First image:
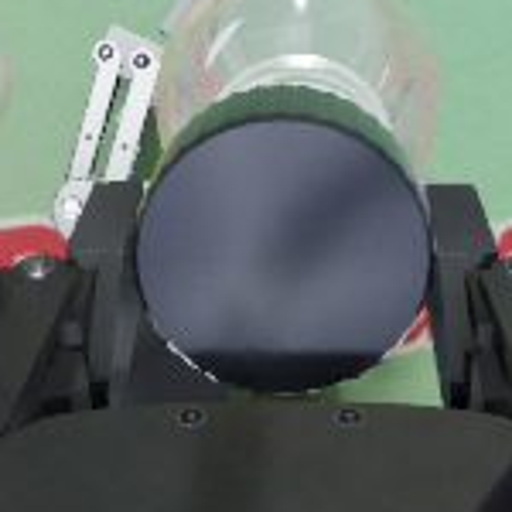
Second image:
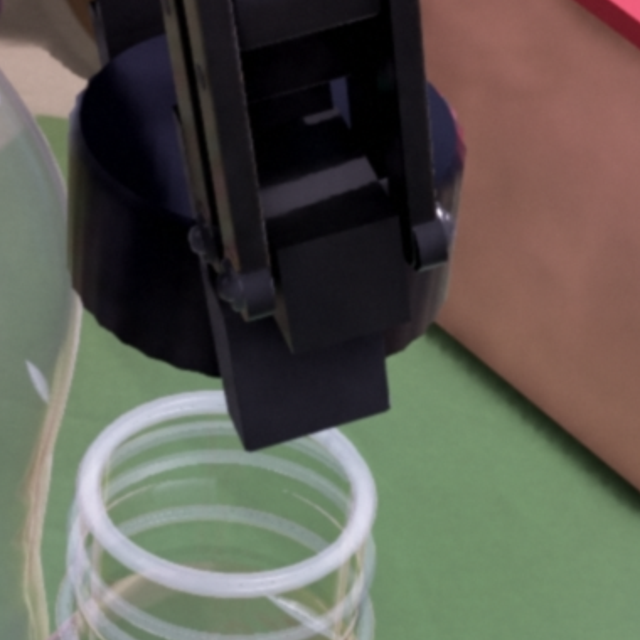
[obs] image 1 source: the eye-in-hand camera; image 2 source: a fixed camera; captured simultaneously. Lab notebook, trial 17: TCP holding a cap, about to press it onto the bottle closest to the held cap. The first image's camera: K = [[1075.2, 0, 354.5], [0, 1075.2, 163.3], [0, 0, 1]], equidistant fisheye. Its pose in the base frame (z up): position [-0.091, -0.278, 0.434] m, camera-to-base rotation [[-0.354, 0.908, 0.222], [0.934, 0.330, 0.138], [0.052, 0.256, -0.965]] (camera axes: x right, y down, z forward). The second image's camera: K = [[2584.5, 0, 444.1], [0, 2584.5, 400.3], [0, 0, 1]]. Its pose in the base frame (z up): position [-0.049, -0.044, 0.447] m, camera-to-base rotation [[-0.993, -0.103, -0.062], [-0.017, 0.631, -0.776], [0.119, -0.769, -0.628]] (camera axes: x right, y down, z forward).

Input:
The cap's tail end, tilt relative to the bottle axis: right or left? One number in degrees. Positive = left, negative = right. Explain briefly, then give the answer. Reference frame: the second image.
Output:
Leading end at (259, 262)
10 mm back along its center line: (265, 184)
If it were straight, that would be at (267, 184)
The difference has a component of 1.9 px left
At about 9.74 px/mm, that's 1.9 / 9.74 = 0.2 mm
Its tail end leans asin(0.2 / 10) = 1° that way, so its leading end points right
So: +1

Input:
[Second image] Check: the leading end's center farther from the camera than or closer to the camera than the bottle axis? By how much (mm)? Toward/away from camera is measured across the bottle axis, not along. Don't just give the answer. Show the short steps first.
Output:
The second image: leading end at (259, 262), bottle at (228, 482)
The first image: leading end at (284, 219), bottle at (297, 178)
Let g be the gap along the axis, d the offset away from the second image's camera, and s the offset to the right in the second image
s ≈ 1.3 mm
In the second image it looks 23.3 mm out along the axis: 0.75 g + 0.66 d = 23.3
In the first image it looks -1.8 mm across the axis (right is positive): -0.95 d + 0.32 s = -1.8
Solving: g = 29.0 mm, d = 2.3 mm
So: 2.3 mm farther

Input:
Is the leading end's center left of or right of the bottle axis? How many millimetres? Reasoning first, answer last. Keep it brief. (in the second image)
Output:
Leading end at (259, 262), bottle at (228, 482)
Gap along the axis ≈ 28.9 mm
Pushed straight on, it lands at (240, 469)
Its miss has a component of 11.4 px right
Scale that way ≈ 8.95 px/mm
Offset = 11.4 / 8.95 = 1.3 mm
So: 1.3 mm right
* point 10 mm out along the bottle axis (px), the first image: (297, 195)
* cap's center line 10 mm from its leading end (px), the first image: (283, 243)
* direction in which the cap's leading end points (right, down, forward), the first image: [-0.05, -0.27, 0.96]
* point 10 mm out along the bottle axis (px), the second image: (234, 413)
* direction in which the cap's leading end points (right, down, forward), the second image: [-0.10, 0.77, 0.63]
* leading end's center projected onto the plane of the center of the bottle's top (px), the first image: (286, 167)

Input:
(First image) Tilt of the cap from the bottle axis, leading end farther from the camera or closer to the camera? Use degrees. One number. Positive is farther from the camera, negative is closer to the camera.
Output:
-1
